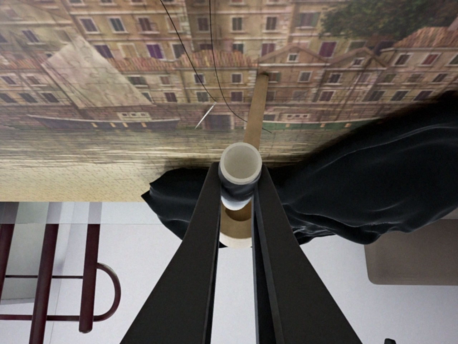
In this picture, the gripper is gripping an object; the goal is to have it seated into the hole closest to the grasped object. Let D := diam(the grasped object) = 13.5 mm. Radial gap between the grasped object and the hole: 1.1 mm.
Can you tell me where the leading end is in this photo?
(234, 196)

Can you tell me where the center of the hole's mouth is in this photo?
(240, 204)

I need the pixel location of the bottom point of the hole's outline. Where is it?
(240, 221)

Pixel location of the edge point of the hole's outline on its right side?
(257, 204)

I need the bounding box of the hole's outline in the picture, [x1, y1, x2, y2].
[223, 188, 257, 221]

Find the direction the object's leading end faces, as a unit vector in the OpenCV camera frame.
[-0.02, 0.26, 0.97]

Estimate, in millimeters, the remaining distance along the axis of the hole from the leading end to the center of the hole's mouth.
Can't tell exactly from nearly end-on: roughly 7 to 23 mm. A look from the side would settle it.

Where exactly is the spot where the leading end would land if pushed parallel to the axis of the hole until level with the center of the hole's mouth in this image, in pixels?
(234, 202)

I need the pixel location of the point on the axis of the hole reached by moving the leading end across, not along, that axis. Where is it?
(240, 199)

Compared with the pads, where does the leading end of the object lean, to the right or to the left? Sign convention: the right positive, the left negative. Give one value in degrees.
0

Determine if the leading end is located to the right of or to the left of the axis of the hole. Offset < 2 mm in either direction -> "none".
Left

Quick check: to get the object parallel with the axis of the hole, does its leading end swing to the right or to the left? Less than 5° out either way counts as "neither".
neither

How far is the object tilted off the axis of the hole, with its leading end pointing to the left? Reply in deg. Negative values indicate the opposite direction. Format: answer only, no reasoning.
2

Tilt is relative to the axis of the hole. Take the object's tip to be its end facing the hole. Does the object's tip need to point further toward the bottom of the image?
Yes

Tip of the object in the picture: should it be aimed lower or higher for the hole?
lower

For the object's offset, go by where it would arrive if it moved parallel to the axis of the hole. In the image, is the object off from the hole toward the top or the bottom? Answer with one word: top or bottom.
top

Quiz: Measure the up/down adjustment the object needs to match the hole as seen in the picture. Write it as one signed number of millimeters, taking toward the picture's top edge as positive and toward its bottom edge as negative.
-1 mm
